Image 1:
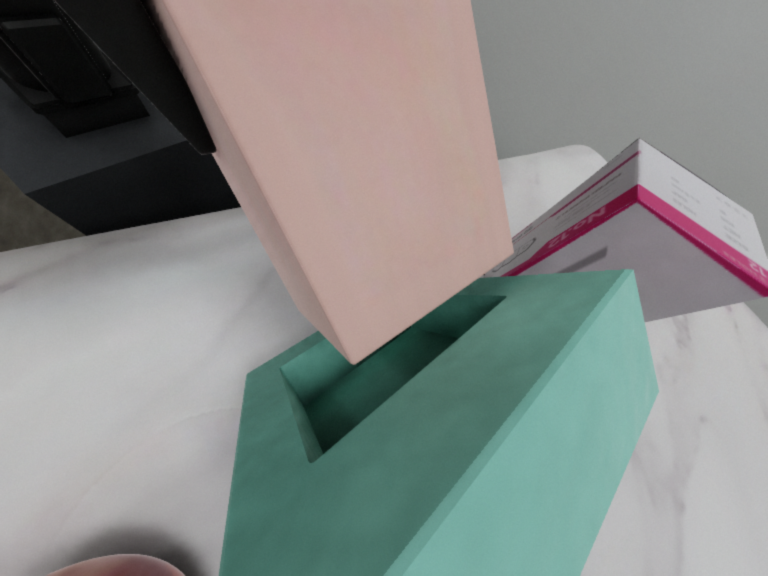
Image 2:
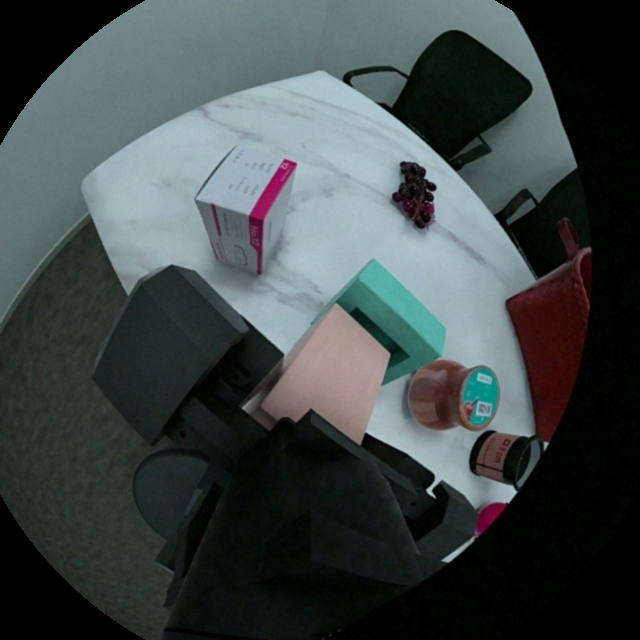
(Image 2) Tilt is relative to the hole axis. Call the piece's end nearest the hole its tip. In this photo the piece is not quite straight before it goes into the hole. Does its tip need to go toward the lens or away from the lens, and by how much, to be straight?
Toward the lens, 8°
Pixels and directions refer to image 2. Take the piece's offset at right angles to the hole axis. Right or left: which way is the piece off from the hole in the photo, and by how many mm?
Left, 15.9 mm
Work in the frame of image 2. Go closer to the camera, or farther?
Farther.
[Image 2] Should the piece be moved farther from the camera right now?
Yes
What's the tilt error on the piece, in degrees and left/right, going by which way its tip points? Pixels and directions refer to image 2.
2° left
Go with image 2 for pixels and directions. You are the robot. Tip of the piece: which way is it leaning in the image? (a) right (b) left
b
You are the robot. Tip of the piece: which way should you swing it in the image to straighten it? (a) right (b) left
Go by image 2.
a
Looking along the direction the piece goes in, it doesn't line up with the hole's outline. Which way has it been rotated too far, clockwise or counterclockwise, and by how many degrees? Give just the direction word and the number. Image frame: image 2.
clockwise 2
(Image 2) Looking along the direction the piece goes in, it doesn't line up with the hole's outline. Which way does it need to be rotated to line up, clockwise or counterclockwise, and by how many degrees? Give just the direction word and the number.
counterclockwise 2
